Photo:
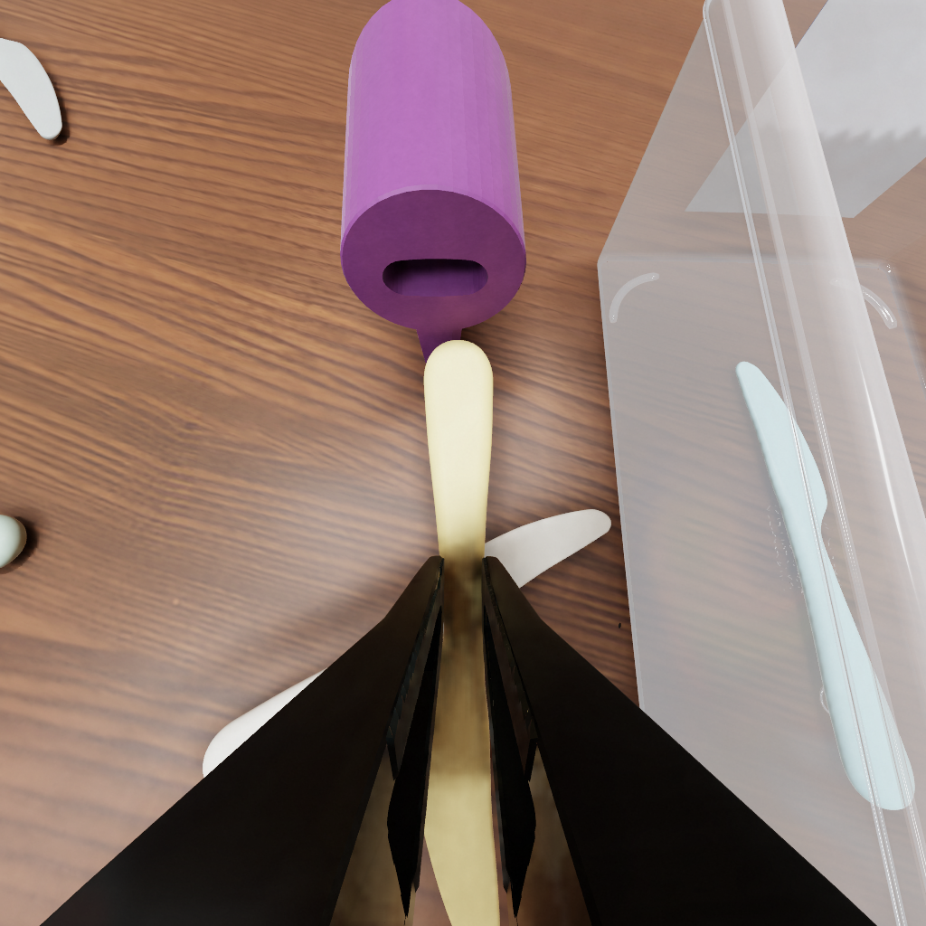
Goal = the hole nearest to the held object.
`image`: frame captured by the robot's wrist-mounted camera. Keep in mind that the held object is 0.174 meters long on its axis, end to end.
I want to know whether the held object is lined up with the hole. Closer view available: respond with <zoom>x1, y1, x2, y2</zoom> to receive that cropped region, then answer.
<zoom>150, 120, 660, 630</zoom>
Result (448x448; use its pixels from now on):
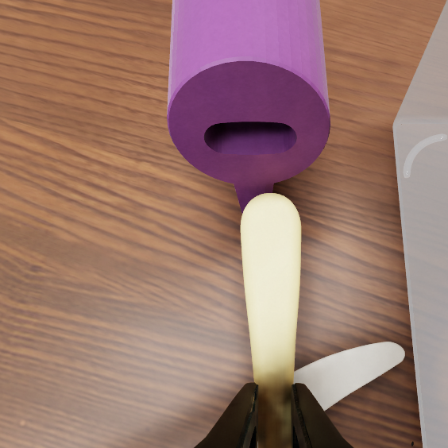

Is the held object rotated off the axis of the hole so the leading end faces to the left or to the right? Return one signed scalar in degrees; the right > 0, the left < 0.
+0.4

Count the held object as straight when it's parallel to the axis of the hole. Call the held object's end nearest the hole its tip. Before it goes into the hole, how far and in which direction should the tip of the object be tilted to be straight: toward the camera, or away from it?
5.2° away from the camera

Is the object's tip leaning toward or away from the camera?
It's leaning toward the camera.

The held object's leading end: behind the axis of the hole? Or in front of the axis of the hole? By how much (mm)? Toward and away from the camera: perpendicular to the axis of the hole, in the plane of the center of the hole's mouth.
24.9 mm behind

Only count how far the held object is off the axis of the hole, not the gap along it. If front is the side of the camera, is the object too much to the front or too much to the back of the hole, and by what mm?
Too much to the back, 24.9 mm.
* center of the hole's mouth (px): [250, 139]
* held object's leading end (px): [269, 194]
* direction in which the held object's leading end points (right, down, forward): [-0.03, -0.99, 0.12]
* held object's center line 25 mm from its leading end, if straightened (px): [272, 257]
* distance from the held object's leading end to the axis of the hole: 25.5 mm
